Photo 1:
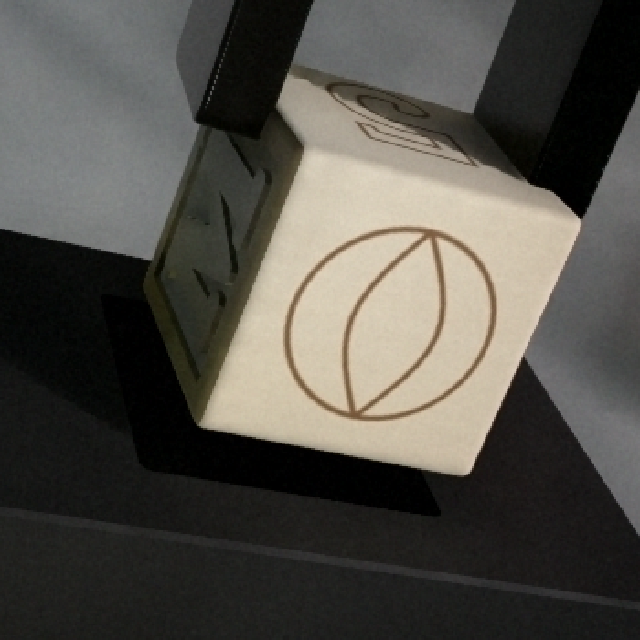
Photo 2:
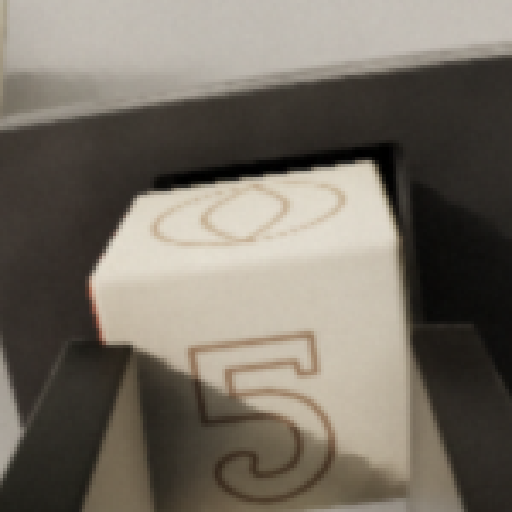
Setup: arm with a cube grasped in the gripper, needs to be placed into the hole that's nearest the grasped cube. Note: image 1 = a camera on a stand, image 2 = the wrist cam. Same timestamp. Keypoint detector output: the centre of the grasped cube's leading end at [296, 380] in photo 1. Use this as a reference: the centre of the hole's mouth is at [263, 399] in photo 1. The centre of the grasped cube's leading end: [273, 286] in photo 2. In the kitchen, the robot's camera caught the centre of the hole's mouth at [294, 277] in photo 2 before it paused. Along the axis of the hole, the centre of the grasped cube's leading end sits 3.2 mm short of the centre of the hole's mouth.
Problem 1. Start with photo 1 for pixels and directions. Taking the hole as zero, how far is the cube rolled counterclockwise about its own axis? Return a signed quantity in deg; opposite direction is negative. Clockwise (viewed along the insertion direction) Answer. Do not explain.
0

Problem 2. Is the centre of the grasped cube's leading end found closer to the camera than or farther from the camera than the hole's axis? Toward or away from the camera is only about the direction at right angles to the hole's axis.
farther

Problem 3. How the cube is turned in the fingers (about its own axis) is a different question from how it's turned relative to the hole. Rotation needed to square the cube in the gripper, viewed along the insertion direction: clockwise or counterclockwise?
Clockwise

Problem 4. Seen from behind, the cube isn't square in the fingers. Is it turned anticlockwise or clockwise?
anticlockwise

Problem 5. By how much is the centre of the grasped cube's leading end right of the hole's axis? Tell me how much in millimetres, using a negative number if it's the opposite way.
2.5

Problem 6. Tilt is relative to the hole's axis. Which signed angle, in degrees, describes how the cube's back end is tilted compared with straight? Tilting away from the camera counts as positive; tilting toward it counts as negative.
+4°
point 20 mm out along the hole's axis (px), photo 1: [329, 242]
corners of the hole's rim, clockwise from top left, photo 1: [99, 292], [360, 345], [444, 518], [139, 468]
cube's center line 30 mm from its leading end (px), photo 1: [399, 128]
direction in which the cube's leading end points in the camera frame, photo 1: [-0.34, 0.89, 0.32]
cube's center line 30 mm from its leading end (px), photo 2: [265, 397]
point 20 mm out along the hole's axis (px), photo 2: [294, 328]
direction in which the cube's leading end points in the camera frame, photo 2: [0.03, -0.29, 0.96]
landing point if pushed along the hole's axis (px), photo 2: [273, 279]
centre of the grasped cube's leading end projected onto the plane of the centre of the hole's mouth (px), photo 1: [286, 404]

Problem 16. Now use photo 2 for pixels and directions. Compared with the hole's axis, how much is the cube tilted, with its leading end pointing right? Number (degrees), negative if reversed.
0
